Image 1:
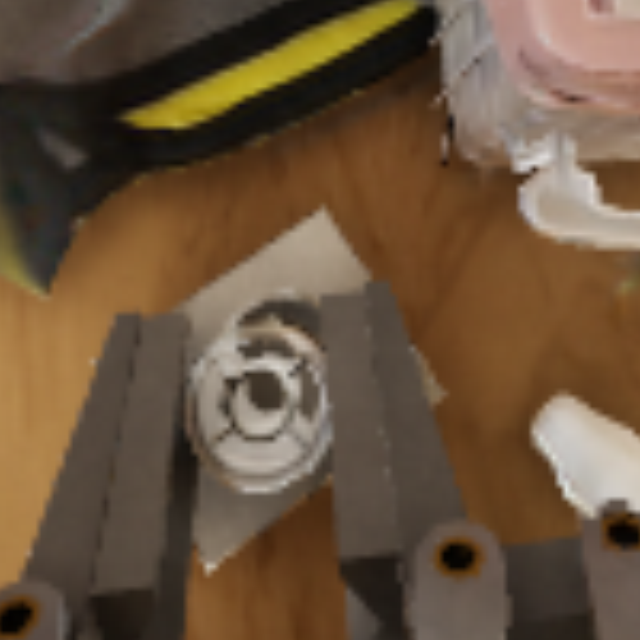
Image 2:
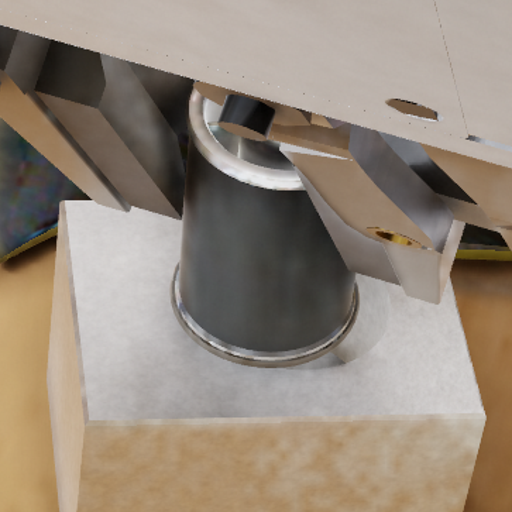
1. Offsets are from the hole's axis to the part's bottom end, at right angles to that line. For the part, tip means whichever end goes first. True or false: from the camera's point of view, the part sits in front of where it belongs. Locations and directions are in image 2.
True
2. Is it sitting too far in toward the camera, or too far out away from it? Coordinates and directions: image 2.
Too far in toward the camera
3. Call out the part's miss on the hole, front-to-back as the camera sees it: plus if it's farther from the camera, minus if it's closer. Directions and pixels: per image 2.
-3.1 mm
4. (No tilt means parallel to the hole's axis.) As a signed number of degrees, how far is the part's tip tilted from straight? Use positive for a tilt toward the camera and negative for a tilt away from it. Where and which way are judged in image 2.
-3°
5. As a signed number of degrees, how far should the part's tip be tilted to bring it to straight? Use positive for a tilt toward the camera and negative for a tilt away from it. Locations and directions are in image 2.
+3°
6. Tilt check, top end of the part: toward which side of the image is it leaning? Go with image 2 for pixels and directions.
Left
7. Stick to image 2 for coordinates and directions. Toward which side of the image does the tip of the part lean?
Right
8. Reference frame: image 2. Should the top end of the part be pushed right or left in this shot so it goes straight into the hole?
Right.
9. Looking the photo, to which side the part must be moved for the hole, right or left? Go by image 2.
Right
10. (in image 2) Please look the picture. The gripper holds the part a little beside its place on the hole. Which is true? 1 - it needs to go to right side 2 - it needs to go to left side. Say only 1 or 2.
1
